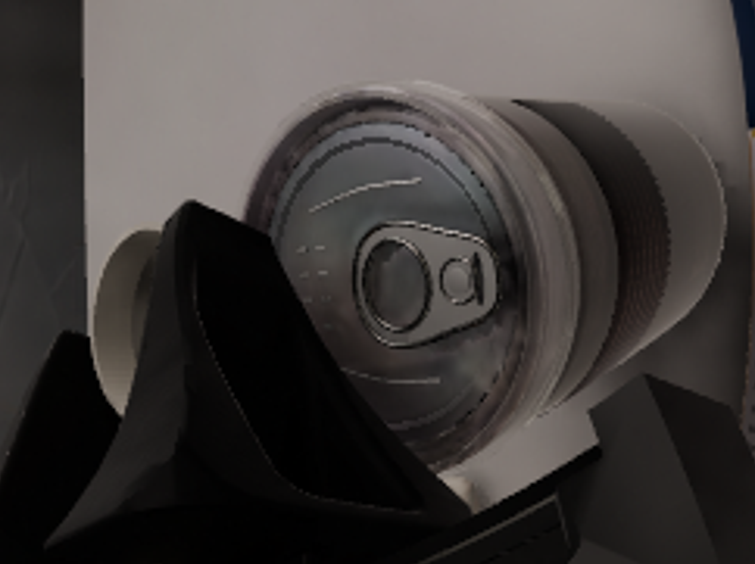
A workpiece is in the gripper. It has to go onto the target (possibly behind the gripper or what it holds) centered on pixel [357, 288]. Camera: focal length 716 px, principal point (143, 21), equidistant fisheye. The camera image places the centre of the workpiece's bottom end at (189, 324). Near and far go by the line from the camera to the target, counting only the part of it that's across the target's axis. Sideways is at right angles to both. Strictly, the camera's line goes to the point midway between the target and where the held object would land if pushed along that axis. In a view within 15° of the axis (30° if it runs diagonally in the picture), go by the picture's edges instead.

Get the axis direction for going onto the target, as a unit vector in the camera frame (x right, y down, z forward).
[0.86, 0.11, 0.50]
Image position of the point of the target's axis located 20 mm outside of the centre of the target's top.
(271, 305)
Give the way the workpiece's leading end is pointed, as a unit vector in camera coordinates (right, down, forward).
[0.81, 0.25, 0.53]
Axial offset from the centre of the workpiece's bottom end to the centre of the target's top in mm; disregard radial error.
14 mm
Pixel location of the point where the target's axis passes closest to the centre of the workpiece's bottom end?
(299, 300)
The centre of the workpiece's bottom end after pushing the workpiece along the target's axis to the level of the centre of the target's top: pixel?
(245, 315)
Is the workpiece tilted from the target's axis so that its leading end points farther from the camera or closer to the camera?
farther
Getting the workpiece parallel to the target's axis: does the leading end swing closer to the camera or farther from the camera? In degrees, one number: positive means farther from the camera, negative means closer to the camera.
-6
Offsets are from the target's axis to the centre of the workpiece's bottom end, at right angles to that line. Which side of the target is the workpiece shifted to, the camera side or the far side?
The far side, 33 mm.
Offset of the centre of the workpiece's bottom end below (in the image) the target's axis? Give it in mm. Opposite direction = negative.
1
